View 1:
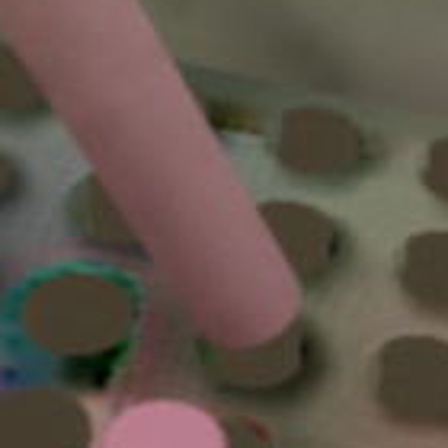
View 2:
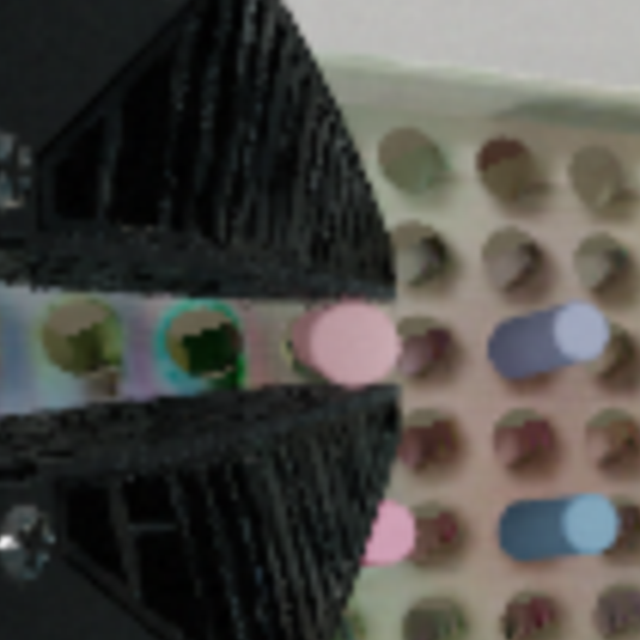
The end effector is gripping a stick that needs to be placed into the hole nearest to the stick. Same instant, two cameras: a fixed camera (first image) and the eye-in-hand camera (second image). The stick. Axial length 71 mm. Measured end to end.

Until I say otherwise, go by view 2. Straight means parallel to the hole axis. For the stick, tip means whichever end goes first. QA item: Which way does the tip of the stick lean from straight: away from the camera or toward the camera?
The tip leans 21° away from the camera.

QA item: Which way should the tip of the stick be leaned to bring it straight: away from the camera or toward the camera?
The tip should be leaned 21° toward the camera.
